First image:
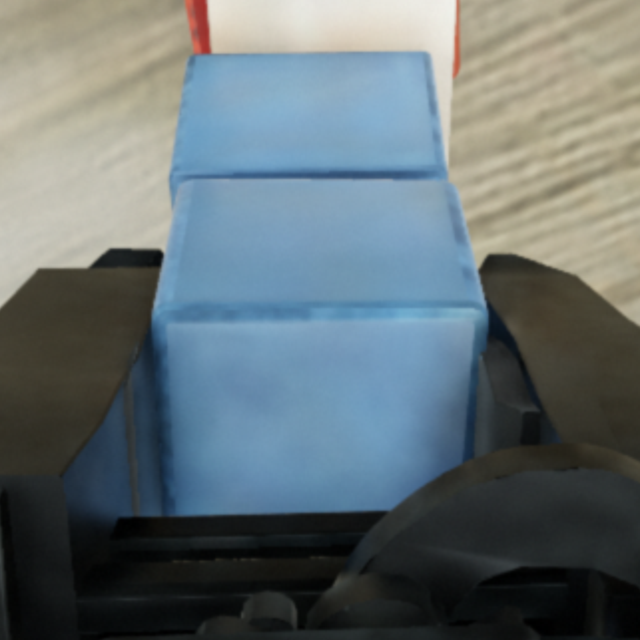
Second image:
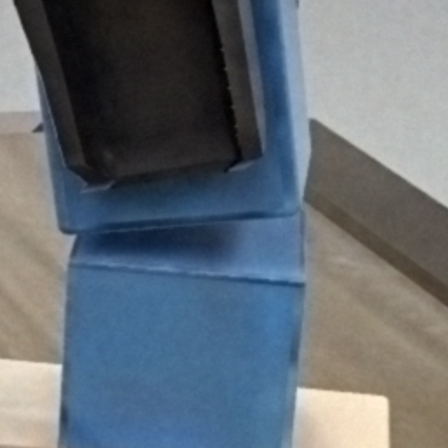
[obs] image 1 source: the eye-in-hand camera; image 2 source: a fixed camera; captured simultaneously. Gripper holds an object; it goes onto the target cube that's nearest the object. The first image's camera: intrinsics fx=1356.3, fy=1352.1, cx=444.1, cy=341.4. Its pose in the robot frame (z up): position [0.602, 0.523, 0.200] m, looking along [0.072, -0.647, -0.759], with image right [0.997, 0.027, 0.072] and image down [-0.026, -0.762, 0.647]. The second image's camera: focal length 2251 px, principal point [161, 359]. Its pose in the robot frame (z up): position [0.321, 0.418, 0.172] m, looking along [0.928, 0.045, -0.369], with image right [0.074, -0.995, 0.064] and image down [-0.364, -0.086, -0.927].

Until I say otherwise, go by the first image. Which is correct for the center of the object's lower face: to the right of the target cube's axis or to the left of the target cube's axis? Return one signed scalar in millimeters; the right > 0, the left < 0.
0.5
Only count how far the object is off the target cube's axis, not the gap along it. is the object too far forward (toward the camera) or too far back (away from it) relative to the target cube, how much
too far forward, 0.9 mm
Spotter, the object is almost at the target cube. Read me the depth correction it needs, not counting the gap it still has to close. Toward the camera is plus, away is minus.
-0.9 mm
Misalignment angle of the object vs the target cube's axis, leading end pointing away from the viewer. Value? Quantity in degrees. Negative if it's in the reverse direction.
11
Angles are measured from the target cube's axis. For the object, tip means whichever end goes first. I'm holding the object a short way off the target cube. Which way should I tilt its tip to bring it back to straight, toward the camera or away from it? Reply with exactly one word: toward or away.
toward
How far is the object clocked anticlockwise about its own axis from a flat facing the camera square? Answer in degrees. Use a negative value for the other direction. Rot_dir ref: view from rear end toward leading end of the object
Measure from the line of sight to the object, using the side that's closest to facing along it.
-1
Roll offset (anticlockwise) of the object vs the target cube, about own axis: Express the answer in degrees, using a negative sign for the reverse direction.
-3
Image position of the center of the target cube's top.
[313, 284]
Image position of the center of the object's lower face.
[318, 305]
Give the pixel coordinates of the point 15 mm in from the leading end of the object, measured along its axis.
[319, 376]
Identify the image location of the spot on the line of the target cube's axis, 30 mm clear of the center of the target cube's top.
[312, 477]
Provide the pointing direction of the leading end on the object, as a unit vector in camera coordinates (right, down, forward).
[-0.09, -0.50, 0.86]
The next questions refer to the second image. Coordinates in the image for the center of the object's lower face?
[189, 195]
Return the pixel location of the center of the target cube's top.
[192, 232]
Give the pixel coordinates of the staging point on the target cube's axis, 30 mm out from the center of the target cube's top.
[209, 3]
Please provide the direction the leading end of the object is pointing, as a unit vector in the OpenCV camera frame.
[0.12, 0.93, 0.34]
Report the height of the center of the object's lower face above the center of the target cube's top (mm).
4.8
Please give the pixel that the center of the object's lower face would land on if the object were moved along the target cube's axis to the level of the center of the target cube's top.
[186, 230]
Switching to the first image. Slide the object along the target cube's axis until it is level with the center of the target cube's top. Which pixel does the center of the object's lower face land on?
[318, 278]
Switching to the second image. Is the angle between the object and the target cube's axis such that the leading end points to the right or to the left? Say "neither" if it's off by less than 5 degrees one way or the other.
right
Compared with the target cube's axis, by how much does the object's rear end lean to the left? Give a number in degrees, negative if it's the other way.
11
